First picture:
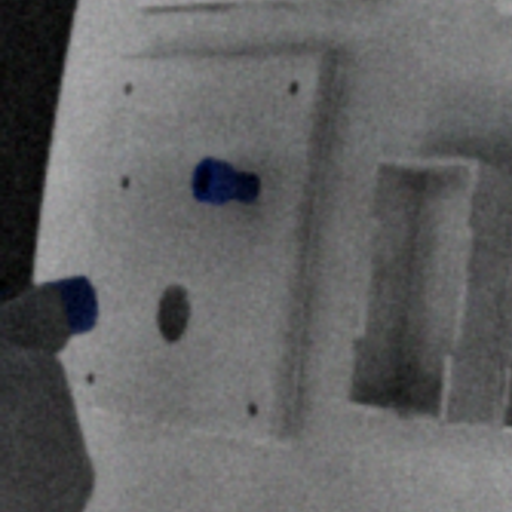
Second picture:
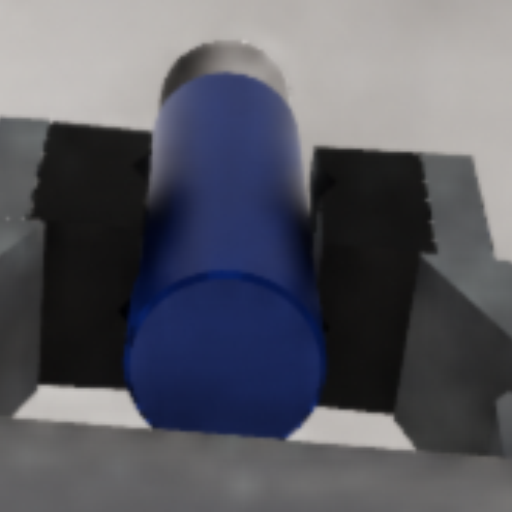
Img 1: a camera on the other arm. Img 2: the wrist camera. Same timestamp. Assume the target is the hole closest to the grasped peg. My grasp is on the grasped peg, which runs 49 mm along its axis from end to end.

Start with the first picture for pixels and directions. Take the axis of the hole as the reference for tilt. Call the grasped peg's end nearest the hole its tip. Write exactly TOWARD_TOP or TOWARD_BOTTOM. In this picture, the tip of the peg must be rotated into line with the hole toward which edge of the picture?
TOWARD_BOTTOM
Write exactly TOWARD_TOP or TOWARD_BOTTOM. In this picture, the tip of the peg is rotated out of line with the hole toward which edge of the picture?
TOWARD_TOP
